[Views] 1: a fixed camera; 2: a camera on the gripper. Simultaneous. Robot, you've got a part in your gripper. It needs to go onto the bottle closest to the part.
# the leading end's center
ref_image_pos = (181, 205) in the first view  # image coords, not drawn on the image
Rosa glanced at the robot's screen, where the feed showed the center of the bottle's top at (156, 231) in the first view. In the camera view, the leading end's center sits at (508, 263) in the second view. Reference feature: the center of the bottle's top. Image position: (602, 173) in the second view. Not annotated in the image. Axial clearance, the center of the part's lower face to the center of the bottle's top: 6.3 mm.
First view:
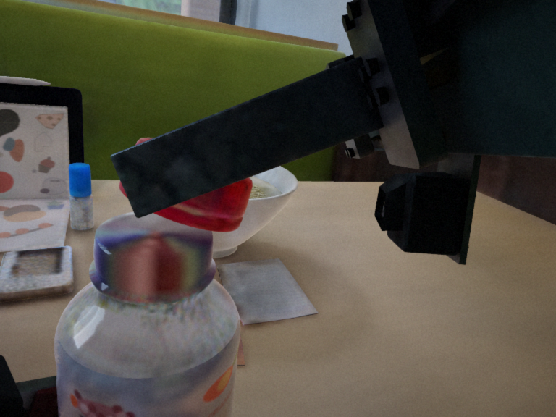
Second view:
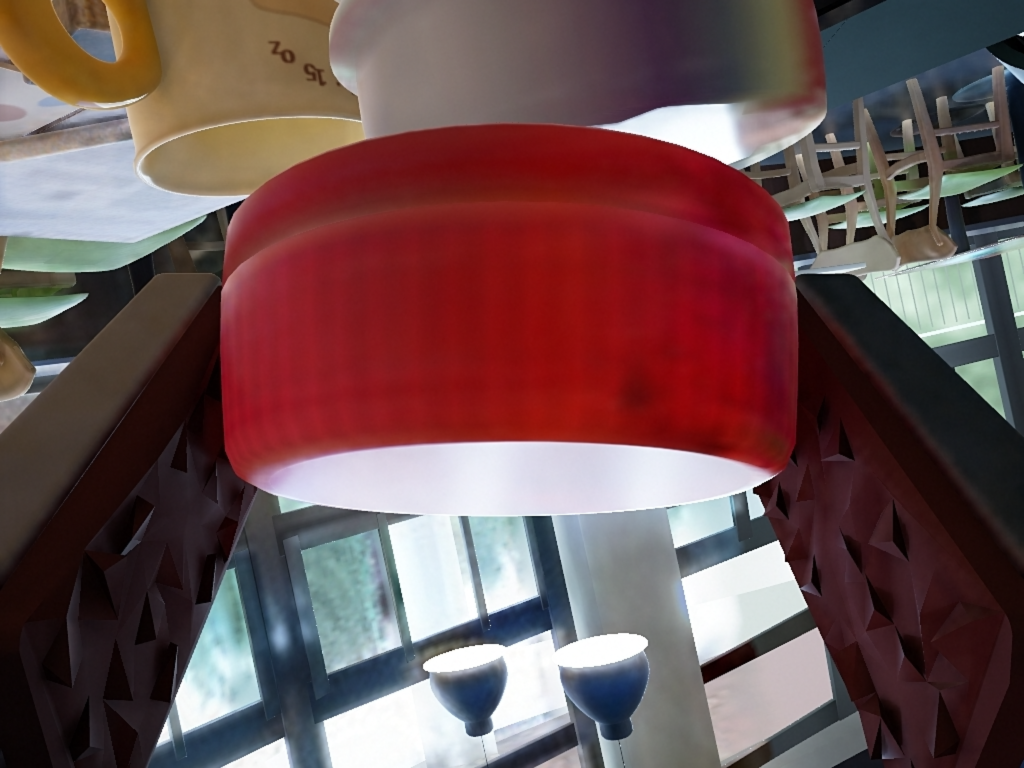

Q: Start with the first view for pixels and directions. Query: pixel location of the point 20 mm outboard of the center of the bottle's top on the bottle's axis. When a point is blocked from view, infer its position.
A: (158, 171)

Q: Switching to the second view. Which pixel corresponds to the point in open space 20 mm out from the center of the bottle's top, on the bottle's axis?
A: (653, 412)

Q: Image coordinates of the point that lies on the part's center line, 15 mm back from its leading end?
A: (510, 457)

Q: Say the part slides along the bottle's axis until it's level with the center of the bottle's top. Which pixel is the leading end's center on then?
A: (491, 182)

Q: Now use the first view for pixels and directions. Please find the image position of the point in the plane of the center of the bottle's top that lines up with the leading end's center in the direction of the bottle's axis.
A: (180, 222)

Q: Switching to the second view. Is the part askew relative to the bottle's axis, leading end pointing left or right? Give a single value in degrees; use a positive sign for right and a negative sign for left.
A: +10

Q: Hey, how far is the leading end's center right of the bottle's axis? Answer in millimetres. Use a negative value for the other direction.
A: -8.7

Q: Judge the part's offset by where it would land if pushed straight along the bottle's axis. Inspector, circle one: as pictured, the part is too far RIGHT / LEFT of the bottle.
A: Left

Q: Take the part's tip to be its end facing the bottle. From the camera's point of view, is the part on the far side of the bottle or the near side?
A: The near side

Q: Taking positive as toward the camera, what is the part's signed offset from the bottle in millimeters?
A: +6.0 mm

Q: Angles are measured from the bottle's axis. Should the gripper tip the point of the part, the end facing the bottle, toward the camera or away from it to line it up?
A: Toward the camera

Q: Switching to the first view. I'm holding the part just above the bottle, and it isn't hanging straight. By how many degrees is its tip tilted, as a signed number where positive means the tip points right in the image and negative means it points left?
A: -17°

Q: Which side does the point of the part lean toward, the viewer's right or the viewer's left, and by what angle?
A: The viewer's left, 17°
